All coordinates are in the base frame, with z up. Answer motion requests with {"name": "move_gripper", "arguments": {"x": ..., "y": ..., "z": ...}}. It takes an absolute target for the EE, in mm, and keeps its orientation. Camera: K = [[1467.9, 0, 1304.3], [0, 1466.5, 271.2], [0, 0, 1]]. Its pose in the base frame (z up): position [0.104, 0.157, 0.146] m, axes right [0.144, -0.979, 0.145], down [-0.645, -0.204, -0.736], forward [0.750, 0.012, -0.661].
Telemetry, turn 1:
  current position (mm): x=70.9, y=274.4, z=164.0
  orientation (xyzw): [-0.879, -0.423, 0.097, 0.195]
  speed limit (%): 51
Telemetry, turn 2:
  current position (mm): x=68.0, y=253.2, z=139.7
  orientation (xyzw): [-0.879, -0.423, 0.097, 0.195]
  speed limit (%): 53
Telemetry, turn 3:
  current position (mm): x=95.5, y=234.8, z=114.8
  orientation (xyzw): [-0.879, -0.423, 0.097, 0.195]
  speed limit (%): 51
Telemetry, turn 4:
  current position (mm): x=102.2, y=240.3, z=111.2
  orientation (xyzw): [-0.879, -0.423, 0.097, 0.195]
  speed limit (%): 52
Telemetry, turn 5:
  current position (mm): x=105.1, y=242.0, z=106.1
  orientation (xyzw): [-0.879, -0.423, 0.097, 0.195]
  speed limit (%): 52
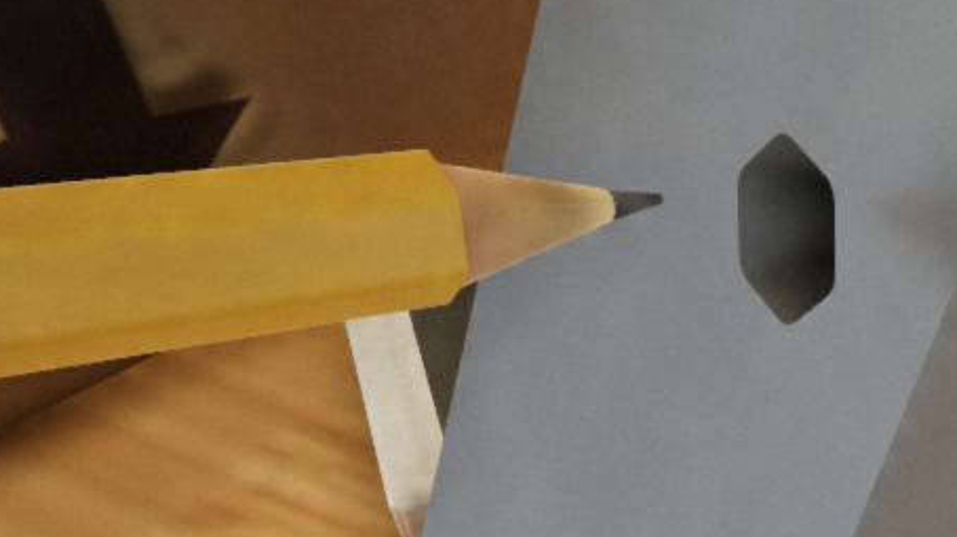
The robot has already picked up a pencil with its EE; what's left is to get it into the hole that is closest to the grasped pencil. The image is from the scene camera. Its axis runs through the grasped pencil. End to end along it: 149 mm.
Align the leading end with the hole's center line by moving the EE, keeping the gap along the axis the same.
{"name": "move_gripper", "arguments": {"x": 104.3, "y": 242.6, "z": 103.3}}
